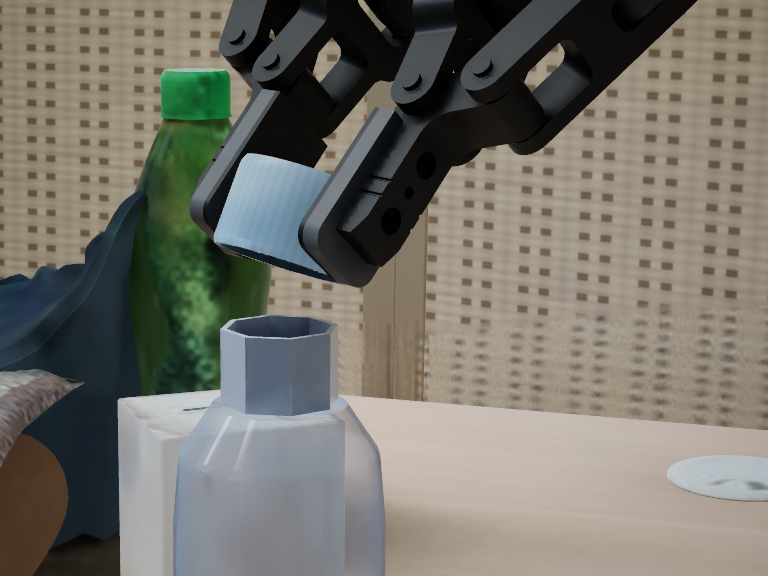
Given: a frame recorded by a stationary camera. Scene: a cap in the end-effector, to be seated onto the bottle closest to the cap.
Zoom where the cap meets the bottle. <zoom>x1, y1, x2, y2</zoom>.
<zoom>120, 190, 420, 490</zoom>
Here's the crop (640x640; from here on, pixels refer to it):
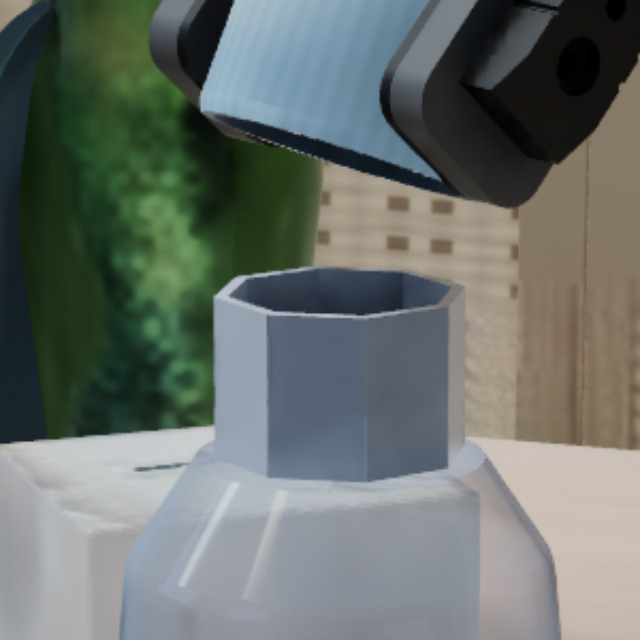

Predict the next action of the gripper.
Swing the cap's back end 18 deg left and 14 deg to the near side, pivoting on its leading end. Then slide it straight on.

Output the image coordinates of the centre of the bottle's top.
(340, 291)

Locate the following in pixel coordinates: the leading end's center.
(341, 156)

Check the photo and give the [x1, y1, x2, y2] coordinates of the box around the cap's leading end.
[196, 109, 486, 203]

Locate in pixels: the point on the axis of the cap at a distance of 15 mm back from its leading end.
(382, 28)

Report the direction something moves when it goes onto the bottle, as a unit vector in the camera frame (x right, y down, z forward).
[-0.01, 0.98, 0.19]

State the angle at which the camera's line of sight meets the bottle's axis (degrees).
78 deg

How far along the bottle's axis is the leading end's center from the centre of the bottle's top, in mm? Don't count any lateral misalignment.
15.4 mm

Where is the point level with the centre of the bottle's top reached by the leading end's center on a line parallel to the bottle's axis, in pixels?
(341, 291)

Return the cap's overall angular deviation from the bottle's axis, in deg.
22 deg
